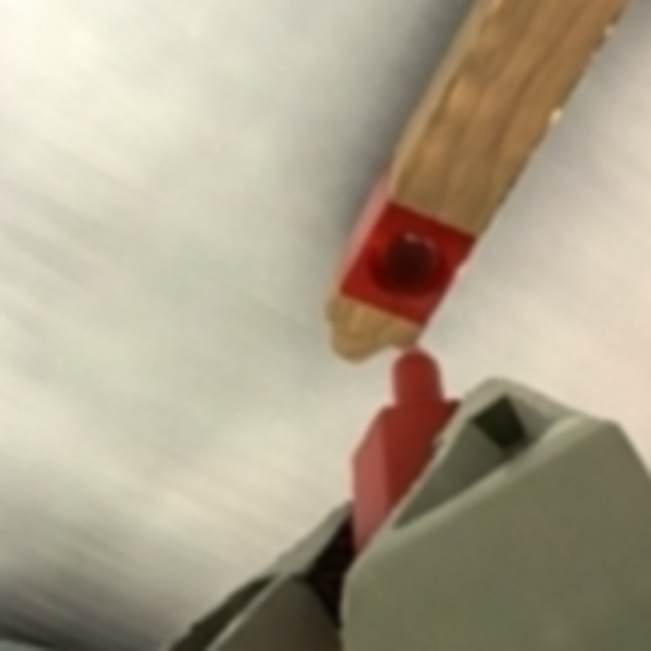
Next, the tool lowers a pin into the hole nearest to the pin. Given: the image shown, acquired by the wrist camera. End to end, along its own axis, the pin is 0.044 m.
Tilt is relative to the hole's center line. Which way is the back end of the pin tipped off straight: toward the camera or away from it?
The back end is tipped toward the camera.
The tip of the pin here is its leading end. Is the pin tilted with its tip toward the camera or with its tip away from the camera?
It's tilted 7° with its tip away from the camera.
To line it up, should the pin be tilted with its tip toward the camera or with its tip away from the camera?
Tilt it 7° with its tip toward the camera.
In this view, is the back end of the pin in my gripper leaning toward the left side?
No
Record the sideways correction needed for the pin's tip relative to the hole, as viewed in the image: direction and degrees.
Right, 7°
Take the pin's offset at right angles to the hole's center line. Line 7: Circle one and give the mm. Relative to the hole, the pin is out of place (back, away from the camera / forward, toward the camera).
Back, away from the camera, 1.6 mm
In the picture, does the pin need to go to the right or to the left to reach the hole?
It needs to go to the left.
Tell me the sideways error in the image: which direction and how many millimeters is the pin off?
Right, 2.2 mm
